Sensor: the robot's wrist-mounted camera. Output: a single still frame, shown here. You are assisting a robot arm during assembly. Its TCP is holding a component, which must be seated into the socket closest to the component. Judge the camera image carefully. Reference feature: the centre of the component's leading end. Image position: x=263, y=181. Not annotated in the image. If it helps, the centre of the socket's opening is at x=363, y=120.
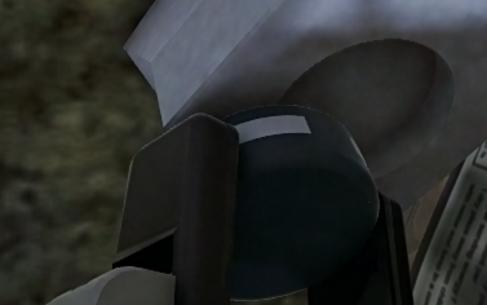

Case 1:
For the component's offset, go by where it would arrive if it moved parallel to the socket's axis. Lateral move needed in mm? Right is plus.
22.9 mm
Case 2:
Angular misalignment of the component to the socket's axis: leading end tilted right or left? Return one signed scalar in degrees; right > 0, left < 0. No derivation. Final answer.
1
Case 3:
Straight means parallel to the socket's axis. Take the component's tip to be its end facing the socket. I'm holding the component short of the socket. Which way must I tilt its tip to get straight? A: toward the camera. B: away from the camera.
A
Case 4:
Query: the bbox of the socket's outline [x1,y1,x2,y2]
[266, 39, 453, 188]
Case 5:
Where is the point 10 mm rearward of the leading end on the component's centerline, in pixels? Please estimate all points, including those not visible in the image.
x=275, y=220
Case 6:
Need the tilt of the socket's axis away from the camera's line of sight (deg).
50°
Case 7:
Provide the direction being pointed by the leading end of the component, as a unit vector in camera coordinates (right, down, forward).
[-0.28, -0.59, 0.76]
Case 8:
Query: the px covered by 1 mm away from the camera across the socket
3.3
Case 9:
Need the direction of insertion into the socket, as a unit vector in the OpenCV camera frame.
[-0.31, -0.63, 0.71]
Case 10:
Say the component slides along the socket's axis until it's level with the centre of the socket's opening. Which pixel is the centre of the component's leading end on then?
x=258, y=165
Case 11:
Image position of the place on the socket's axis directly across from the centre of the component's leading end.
x=370, y=134
